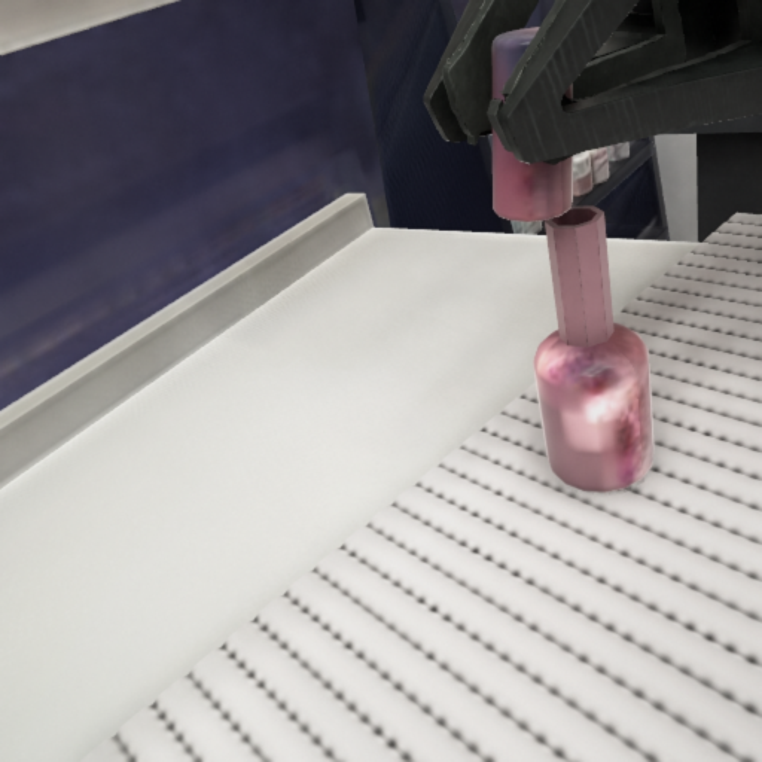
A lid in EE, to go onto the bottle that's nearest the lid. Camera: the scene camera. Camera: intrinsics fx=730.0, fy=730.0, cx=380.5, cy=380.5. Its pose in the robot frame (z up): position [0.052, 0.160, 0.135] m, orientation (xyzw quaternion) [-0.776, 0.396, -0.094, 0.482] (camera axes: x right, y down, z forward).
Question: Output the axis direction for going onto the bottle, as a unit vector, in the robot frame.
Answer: [0.00, 0.00, -1.00]
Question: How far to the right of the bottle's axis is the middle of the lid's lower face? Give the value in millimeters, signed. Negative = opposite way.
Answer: -8.3
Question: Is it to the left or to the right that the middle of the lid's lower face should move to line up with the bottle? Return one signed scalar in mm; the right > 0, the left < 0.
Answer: 8.3
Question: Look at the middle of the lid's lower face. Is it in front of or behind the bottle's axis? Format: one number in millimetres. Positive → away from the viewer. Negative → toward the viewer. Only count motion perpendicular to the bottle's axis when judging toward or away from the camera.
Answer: -5.4
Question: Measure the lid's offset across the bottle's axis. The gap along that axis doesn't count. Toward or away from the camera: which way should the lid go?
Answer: Away from the camera
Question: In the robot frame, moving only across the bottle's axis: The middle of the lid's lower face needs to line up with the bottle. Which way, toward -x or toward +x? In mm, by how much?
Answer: 9.1 mm +x
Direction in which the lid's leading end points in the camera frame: [0.12, 0.83, 0.54]
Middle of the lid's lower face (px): [532, 208]
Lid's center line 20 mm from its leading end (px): [532, 109]
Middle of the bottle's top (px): [574, 216]
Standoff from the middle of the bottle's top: 5.5 mm
